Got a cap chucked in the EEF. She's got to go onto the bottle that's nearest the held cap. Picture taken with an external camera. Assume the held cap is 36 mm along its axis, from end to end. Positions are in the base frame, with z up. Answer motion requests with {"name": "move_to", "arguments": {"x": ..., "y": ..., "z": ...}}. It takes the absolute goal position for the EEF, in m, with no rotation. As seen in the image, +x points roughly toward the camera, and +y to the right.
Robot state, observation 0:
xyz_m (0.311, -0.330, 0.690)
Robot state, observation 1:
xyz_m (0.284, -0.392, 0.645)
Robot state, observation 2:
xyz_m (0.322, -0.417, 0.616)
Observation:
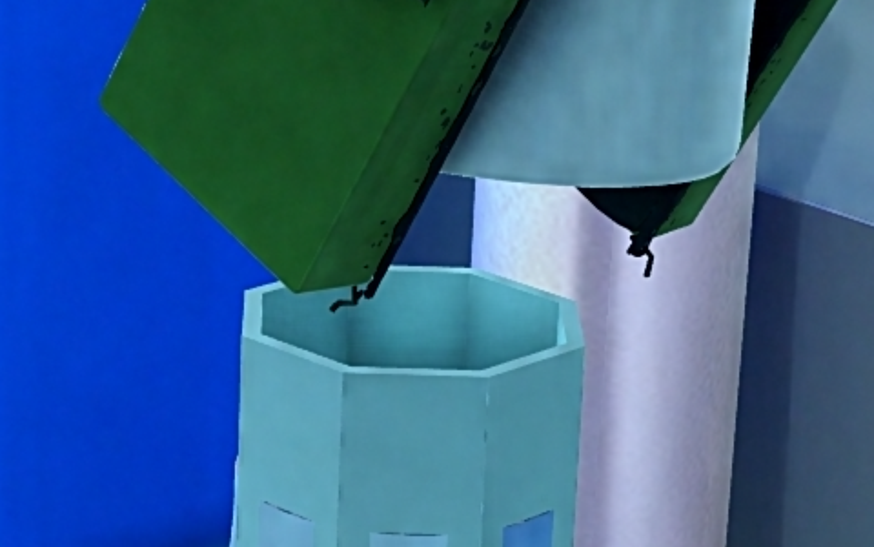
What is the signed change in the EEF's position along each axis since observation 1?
(0.038, -0.025, -0.029)

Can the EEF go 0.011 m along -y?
{"name": "move_to", "arguments": {"x": 0.322, "y": -0.428, "z": 0.616}}

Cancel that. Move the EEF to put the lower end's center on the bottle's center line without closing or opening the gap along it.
{"name": "move_to", "arguments": {"x": 0.309, "y": -0.423, "z": 0.616}}
